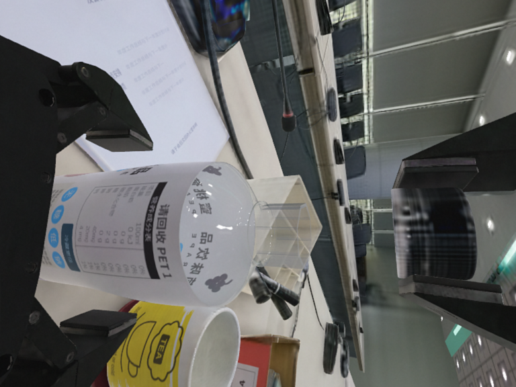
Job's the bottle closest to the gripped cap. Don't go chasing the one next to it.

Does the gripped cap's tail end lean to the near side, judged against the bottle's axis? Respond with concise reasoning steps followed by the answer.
If it were straight, the gripped cap would be seen about 95° from end-on
It's seen about 90° from end-on
Its tail end leans 95 - 90 = 5° to the near side, so its leading end points to the far side
Answer: Yes
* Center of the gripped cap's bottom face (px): (394,232)
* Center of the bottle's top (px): (305,234)
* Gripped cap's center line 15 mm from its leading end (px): (444,232)
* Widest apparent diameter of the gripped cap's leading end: 89 px
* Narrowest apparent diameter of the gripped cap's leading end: 1 px
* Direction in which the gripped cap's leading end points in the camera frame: [-0.89, 0.07, 0.46]
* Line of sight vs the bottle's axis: 77°
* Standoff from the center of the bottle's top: 32.0 mm
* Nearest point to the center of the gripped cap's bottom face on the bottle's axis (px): (395,237)
